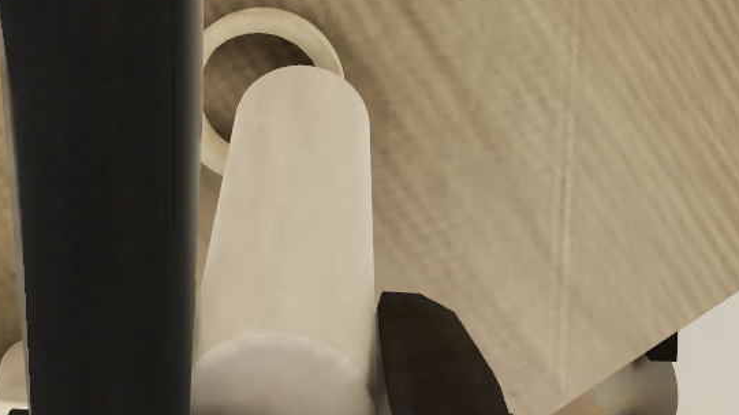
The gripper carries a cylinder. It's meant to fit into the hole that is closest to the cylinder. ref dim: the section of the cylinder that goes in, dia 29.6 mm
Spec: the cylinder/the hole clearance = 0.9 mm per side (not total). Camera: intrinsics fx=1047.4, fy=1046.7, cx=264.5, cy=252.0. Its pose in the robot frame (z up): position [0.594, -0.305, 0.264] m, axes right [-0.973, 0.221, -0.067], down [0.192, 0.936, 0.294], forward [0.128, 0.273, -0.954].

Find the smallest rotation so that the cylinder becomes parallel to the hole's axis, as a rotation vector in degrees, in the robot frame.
[17, -5, 0]
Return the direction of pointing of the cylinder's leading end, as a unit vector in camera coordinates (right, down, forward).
[0.09, -0.57, 0.82]
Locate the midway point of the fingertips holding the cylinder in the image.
(284, 345)
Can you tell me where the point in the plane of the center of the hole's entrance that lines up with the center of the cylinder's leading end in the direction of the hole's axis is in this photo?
(304, 111)
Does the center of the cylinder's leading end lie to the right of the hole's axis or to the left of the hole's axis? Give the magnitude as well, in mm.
Right, 11 mm
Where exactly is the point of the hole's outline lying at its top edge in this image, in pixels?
(258, 31)
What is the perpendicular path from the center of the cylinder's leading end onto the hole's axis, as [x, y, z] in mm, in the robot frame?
[10.3, -4.7, 0.0]
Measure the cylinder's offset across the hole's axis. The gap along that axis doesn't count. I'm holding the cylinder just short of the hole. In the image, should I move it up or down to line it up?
up
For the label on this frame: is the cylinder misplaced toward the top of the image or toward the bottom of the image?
Bottom
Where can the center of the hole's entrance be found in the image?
(258, 101)
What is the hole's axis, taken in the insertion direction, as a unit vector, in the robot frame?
[0.00, 0.00, -1.00]
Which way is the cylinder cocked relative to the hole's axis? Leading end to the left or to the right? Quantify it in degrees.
Right, 1 degree
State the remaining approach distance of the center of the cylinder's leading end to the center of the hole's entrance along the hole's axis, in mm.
Unclear from nearly end-on: roughly 9 to 35 mm. A side view would help.
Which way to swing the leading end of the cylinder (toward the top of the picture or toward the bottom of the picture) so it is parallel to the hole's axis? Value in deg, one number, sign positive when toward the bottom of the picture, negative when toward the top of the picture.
17
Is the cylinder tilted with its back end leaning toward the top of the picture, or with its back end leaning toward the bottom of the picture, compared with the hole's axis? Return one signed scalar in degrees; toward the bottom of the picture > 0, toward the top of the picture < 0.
17
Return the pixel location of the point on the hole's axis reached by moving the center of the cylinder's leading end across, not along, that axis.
(251, 115)
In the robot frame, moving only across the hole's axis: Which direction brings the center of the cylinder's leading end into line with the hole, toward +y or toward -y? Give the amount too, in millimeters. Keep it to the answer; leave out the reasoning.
-y, 5 mm
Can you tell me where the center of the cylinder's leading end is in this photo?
(301, 126)
